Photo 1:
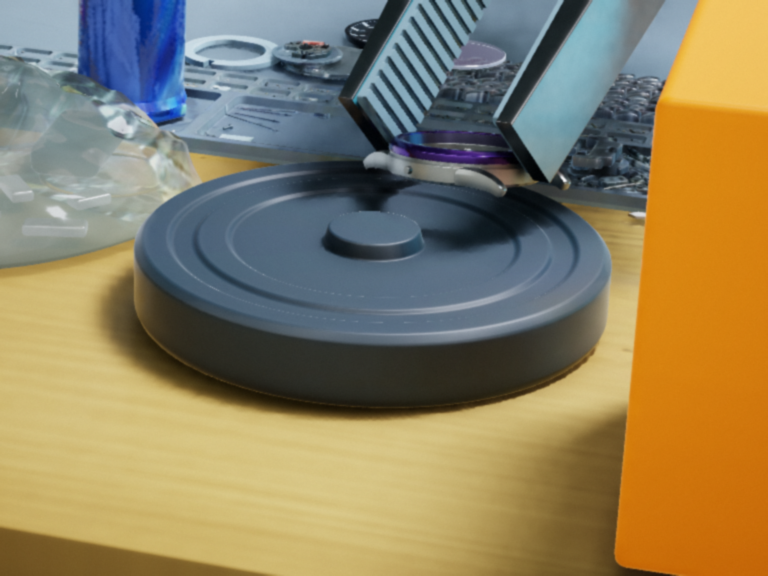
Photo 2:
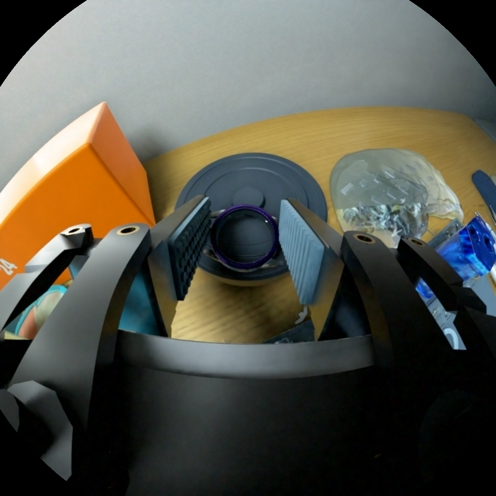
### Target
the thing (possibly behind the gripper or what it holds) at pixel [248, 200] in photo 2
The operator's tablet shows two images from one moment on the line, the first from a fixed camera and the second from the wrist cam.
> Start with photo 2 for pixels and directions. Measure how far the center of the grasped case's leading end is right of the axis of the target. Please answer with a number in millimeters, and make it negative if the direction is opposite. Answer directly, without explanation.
-6.2

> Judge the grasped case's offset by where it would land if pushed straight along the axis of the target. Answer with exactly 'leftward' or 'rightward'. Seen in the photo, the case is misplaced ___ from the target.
leftward

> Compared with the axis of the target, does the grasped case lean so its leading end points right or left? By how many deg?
left, 5 degrees

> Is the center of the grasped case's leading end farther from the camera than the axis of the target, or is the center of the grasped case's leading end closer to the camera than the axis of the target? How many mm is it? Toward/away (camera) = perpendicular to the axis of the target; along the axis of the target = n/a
closer, 33.7 mm

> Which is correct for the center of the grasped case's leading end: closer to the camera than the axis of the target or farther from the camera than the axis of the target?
closer

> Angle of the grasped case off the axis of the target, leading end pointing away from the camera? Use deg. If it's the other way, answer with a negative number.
10

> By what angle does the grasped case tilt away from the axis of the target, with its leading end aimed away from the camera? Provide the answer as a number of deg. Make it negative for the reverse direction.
10
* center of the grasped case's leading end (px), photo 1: (465, 179)
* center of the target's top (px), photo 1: (373, 238)
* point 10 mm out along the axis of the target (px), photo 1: (375, 199)
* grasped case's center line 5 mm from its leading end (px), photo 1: (466, 159)
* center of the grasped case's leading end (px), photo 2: (244, 239)
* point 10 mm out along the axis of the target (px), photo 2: (246, 191)
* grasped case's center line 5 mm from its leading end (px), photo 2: (244, 237)
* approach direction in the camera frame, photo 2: [0.08, 0.42, 0.90]
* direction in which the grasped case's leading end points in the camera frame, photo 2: [-0.03, 0.27, 0.96]
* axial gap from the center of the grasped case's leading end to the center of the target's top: 6.3 mm
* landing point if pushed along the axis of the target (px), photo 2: (245, 244)
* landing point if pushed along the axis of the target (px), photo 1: (463, 203)

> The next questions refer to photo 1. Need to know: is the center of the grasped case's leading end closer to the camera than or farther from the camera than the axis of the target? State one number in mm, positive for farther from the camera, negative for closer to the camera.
26.7

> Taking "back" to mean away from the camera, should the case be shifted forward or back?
forward
